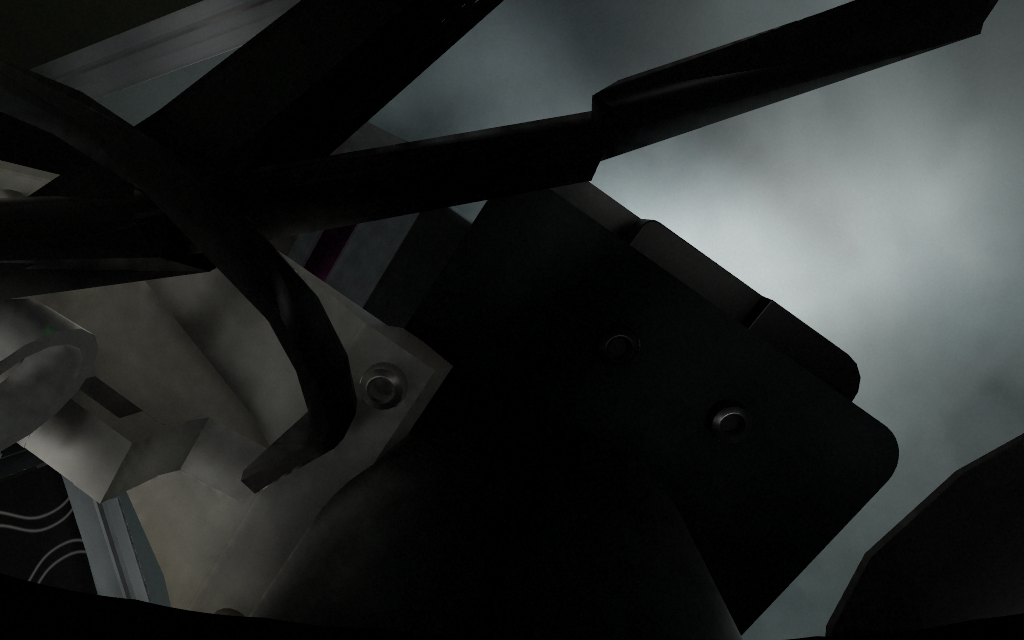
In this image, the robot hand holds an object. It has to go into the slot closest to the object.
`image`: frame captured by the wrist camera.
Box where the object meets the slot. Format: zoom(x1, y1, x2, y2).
zoom(50, 0, 610, 560)
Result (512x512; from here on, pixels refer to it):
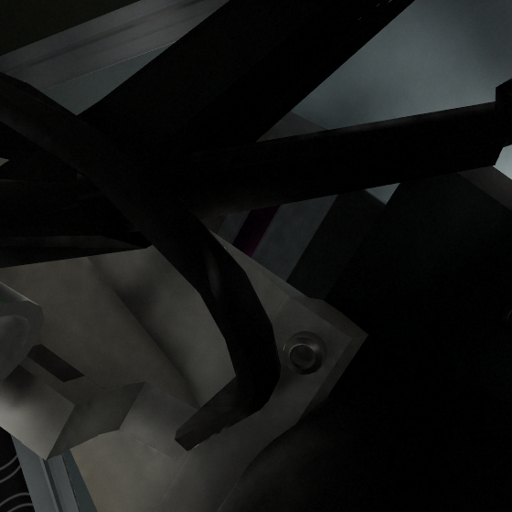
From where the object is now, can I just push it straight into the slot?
Not yet. Tilt the object's tail end 4 degrees to the far side, pivoting on its leading end. Shift the object 15.0 mm toward the bottom of the picture and 21.1 mm to the far side. Then push it straight in.
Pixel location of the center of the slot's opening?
(239, 255)
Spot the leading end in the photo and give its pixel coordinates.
(307, 258)
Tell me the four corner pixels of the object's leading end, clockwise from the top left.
(343, 179), (362, 185), (277, 324), (252, 331)
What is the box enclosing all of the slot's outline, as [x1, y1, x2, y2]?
[187, 182, 290, 324]
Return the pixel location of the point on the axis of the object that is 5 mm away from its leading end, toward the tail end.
(317, 265)
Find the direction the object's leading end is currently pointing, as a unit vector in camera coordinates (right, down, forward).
[-0.80, -0.58, 0.15]
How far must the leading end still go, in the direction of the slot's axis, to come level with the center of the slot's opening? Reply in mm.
31.1 mm
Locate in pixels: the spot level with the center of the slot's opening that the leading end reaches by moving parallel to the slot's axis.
(243, 211)
